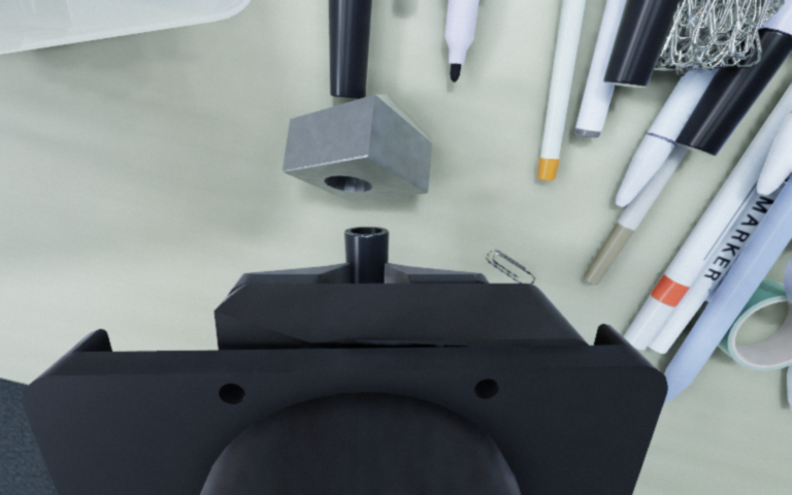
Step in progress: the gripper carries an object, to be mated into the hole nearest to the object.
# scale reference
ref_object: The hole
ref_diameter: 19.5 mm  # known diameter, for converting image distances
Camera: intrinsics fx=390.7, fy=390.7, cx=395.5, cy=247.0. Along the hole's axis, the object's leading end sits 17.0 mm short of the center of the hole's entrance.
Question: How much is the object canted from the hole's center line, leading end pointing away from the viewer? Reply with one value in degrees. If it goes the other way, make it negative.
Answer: -23
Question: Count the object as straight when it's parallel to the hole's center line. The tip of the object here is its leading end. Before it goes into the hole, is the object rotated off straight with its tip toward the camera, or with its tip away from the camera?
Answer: It's rotated with its tip toward the camera.
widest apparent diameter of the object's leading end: 46 px
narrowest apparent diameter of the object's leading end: 9 px
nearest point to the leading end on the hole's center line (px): [343, 225]
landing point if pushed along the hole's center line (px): [370, 190]
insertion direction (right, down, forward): [0.10, -0.98, 0.16]
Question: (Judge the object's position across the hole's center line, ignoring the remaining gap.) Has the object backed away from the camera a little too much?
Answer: Yes
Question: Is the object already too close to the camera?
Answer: No
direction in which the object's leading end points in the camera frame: [0.00, -0.97, -0.25]
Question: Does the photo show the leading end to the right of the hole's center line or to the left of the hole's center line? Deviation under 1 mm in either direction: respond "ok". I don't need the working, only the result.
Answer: right
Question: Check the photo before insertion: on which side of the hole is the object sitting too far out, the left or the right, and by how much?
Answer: The right, 9.2 mm
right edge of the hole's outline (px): [372, 187]
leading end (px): [366, 230]
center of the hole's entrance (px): [348, 184]
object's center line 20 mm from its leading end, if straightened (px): [361, 280]
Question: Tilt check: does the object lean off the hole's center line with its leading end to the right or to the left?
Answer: left
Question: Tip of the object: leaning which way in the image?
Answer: Left
